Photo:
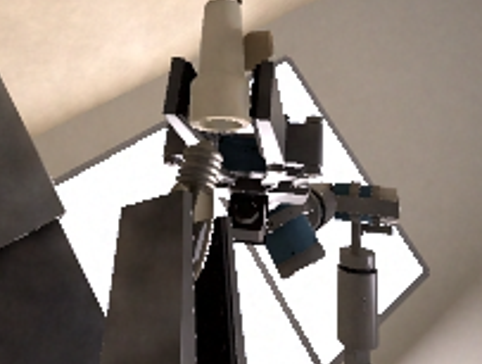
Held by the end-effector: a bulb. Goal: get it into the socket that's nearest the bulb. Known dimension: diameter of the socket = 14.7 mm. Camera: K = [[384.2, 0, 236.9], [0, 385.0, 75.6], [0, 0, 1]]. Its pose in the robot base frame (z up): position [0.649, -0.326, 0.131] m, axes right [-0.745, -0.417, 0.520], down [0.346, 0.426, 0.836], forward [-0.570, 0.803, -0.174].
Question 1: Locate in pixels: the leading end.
(207, 140)
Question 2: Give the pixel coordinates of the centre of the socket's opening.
(219, 125)
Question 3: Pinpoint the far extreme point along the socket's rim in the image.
(219, 130)
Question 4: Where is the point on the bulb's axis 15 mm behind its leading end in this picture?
(195, 183)
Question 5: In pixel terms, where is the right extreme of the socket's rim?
(241, 125)
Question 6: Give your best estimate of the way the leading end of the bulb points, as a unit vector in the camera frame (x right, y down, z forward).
[0.21, -0.85, 0.49]
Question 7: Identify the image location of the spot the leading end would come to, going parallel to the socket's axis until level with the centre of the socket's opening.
(207, 126)
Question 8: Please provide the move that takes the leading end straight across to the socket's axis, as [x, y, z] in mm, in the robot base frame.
[-2.6, -3.0, 2.1]
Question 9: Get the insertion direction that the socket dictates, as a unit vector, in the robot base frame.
[-0.54, -0.10, -0.84]
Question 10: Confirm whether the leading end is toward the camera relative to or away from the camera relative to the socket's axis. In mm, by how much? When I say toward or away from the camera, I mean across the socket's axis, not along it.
Hard to tell from this view: probably between 7.0 mm toward and 7.0 mm away. A closer look or another angle would help.
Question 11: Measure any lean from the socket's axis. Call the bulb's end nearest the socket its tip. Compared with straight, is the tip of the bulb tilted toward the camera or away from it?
The tip is tilted 7° away from the camera.
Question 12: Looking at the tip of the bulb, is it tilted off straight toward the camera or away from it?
Away
